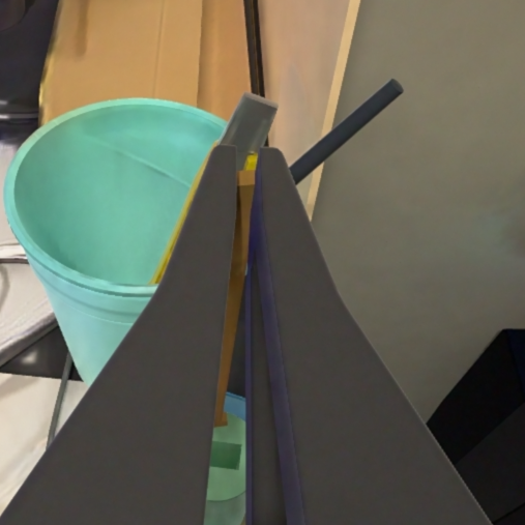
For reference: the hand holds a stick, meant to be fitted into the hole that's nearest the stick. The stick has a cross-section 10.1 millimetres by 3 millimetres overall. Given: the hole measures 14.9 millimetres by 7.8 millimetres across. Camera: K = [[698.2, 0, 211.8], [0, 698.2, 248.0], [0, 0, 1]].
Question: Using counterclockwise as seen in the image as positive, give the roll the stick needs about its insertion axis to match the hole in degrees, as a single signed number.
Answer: -15

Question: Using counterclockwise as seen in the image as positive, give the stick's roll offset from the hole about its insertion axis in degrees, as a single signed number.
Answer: 15

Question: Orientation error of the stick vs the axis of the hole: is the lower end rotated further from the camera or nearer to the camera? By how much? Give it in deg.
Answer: 1° further

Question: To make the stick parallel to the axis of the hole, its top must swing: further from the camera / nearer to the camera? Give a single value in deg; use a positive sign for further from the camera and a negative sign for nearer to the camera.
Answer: 1

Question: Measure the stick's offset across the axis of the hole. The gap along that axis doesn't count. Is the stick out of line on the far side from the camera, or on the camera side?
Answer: On the far side from the camera, 5 mm.

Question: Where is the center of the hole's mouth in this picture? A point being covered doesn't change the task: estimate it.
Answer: x=216, y=454

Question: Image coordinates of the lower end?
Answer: x=210, y=422

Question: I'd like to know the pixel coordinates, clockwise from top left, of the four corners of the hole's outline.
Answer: x=193, y=438, x=241, y=444, x=239, y=470, x=189, y=463

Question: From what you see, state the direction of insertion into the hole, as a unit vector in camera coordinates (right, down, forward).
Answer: [-0.04, 0.56, 0.83]

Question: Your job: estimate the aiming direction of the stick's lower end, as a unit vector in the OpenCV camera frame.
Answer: [-0.04, 0.55, 0.83]

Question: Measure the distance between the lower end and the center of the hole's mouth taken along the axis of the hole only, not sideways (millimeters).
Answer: 11

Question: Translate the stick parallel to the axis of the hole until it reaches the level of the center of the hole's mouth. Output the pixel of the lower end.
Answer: x=208, y=436

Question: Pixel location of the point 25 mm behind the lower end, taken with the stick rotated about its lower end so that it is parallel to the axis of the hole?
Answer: x=214, y=389
